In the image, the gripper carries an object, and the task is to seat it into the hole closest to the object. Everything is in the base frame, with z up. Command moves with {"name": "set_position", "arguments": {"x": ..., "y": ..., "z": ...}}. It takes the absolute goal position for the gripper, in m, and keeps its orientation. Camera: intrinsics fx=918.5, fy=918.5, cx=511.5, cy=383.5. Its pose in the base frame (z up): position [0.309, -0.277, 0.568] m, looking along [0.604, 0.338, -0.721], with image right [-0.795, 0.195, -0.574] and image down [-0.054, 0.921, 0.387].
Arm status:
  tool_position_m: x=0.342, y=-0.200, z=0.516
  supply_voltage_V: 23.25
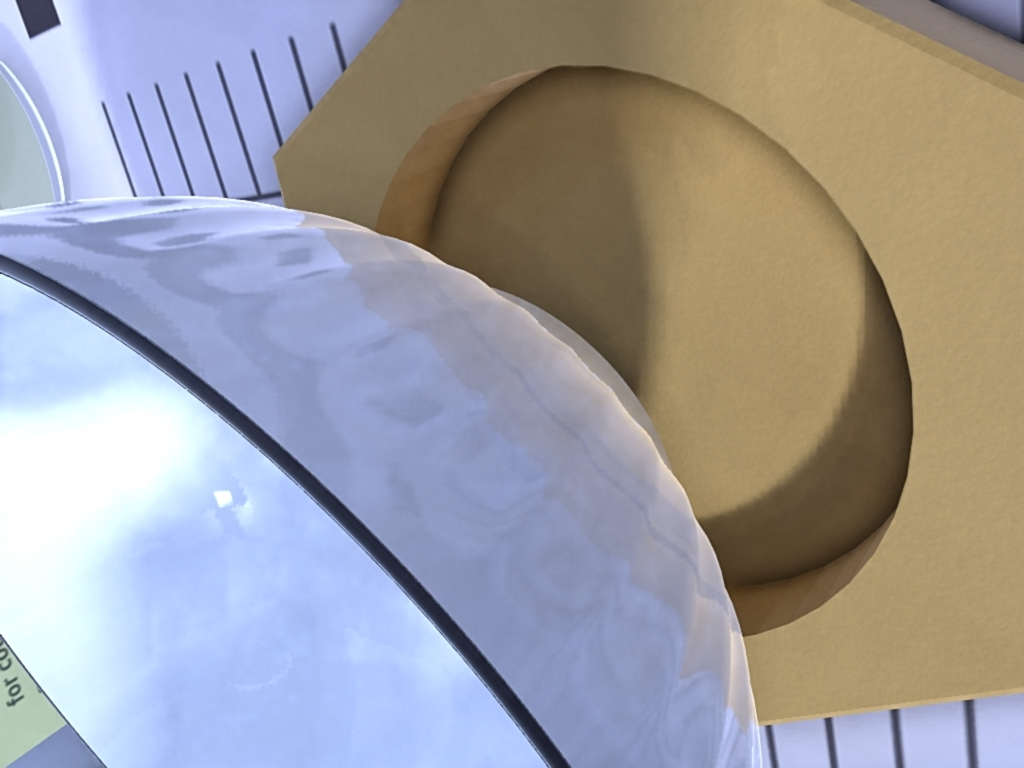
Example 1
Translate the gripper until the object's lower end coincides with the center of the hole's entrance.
{"name": "set_position", "arguments": {"x": 0.330, "y": -0.209, "z": 0.510}}
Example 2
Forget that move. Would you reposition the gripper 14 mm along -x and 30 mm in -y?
{"name": "set_position", "arguments": {"x": 0.328, "y": -0.230, "z": 0.516}}
